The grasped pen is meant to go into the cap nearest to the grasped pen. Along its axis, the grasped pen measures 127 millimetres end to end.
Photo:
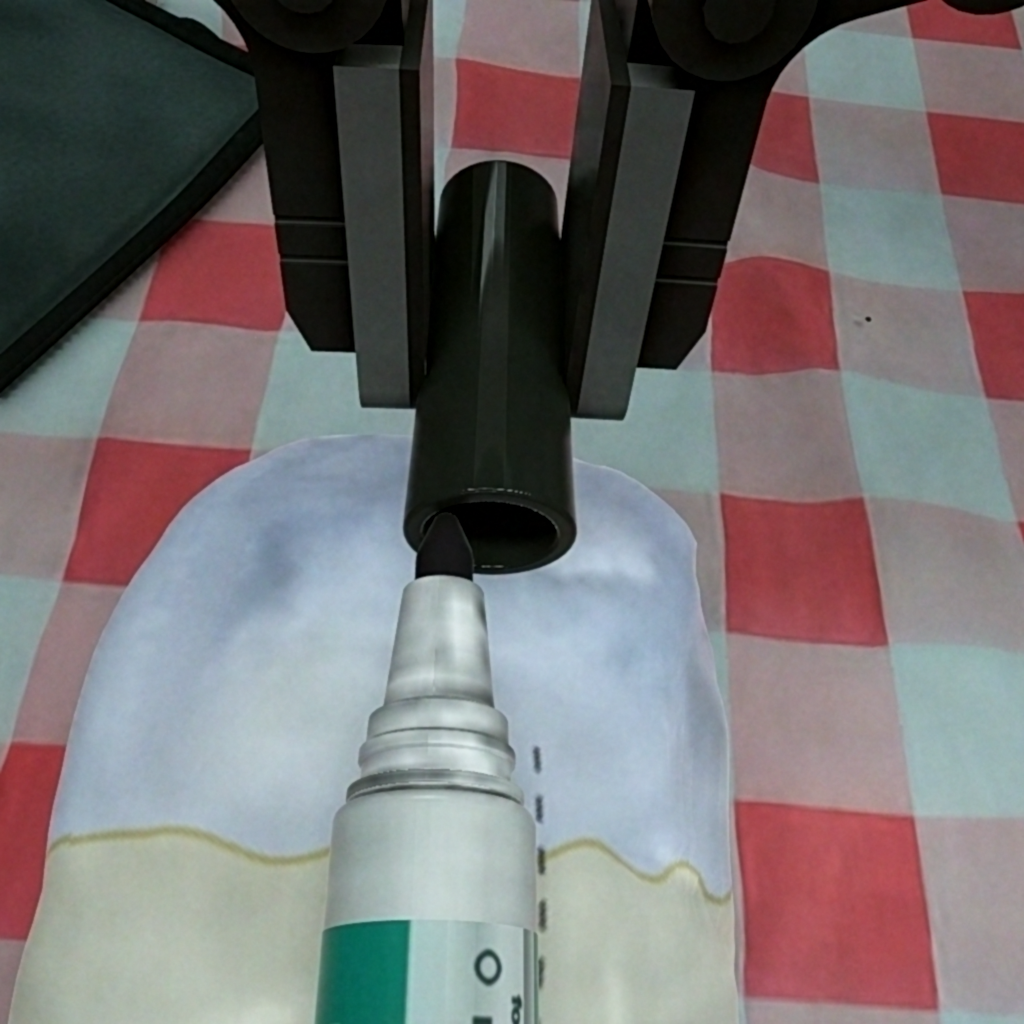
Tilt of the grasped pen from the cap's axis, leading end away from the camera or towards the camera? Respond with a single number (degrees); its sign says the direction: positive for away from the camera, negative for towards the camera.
-1
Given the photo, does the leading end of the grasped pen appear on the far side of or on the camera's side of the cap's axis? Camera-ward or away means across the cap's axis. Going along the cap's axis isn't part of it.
Camera's side
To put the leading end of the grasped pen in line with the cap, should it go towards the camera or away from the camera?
Away
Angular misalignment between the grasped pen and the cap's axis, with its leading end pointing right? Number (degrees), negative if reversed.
-1
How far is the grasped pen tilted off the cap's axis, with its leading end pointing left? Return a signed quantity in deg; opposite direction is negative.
1
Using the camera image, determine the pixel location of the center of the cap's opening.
(489, 536)
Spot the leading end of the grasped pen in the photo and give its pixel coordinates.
(446, 516)
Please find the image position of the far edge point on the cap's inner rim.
(487, 567)
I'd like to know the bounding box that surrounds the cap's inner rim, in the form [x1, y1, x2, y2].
[422, 502, 557, 567]
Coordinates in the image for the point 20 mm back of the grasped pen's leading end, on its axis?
(438, 732)
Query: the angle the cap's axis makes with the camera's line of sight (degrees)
61
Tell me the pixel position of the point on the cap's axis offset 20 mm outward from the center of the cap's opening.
(484, 745)
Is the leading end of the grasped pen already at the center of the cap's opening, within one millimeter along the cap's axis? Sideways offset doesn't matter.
Yes
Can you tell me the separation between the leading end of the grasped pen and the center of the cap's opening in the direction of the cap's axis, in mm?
0
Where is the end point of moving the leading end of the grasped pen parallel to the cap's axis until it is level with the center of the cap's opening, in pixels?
(446, 514)
